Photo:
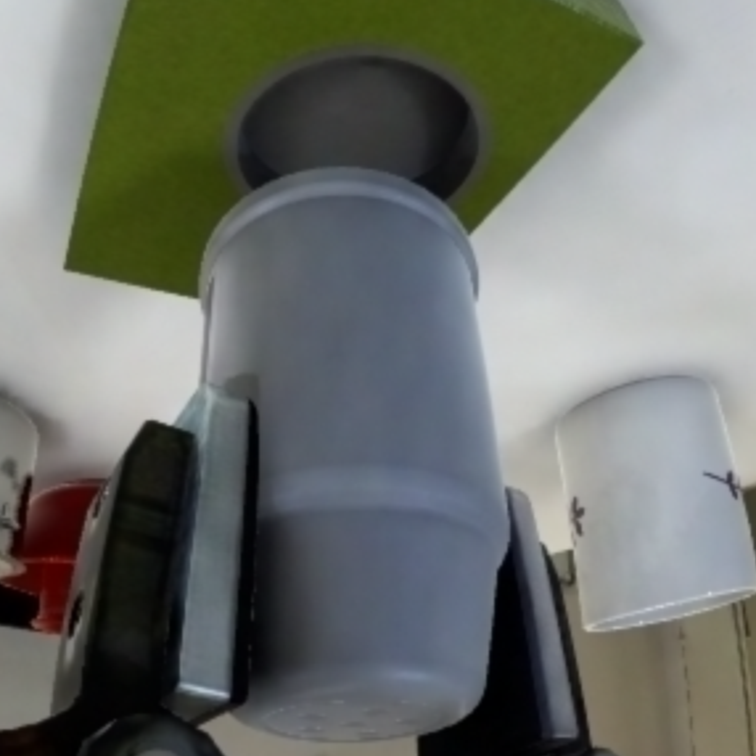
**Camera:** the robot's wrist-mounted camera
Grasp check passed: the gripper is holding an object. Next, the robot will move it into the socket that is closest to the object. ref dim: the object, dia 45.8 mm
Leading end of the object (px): (338, 280)
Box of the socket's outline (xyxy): [237, 56, 478, 229]
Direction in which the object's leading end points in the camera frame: [0.01, -0.66, 0.75]
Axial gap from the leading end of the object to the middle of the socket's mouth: 3.03 cm
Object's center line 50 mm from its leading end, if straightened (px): (349, 584)
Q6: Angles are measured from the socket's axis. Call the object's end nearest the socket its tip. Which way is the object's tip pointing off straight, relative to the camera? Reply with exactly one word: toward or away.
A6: away
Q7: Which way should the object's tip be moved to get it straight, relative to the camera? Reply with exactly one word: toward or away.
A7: toward
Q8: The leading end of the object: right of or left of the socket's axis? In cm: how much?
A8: Left, 0.51 cm
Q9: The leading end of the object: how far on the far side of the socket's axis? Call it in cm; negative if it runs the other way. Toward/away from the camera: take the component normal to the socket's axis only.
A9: -0.06
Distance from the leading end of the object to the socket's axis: 0.51 cm
